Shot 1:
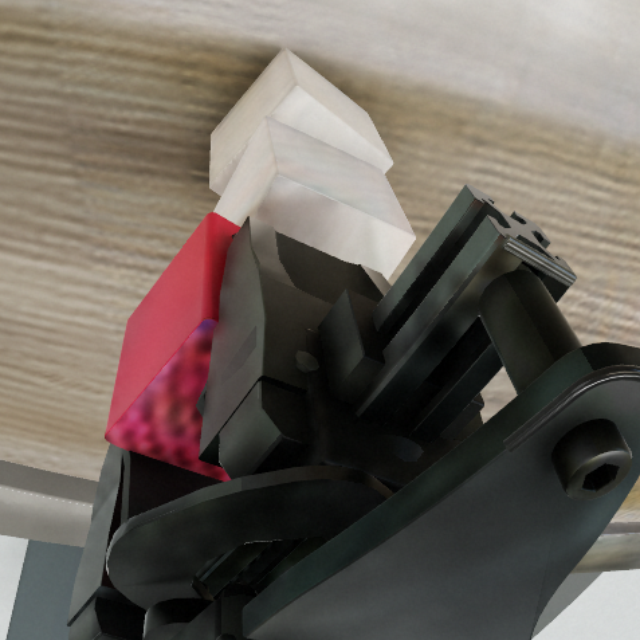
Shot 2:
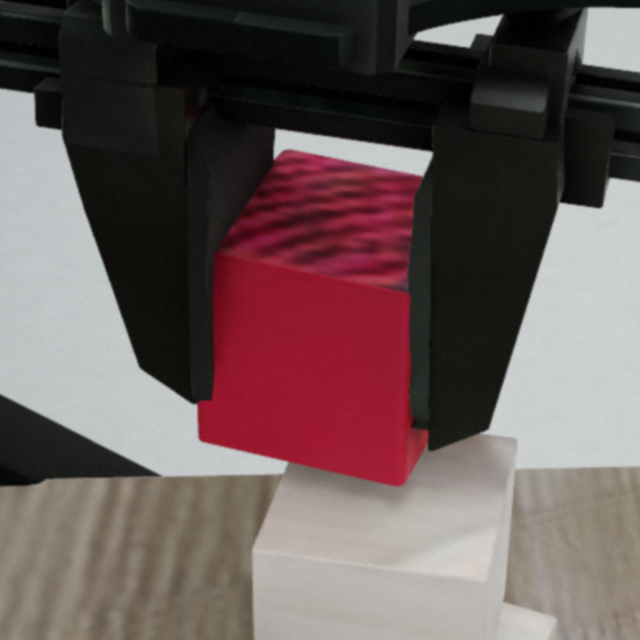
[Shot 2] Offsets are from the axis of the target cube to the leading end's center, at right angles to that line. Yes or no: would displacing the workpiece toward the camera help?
Yes
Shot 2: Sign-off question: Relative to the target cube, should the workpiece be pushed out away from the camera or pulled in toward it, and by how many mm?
In toward the camera, 12.7 mm
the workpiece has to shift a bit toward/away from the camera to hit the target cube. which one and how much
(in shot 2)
toward, 12.7 mm
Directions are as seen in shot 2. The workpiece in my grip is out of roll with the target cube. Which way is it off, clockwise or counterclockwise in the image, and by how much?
Clockwise, by 8°.
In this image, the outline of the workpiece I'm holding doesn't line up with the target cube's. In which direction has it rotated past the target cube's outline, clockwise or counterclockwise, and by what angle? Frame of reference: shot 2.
Clockwise, 8°.
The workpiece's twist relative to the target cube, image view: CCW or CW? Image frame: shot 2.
CW
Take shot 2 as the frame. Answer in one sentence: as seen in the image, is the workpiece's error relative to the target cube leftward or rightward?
Its error is leftward.
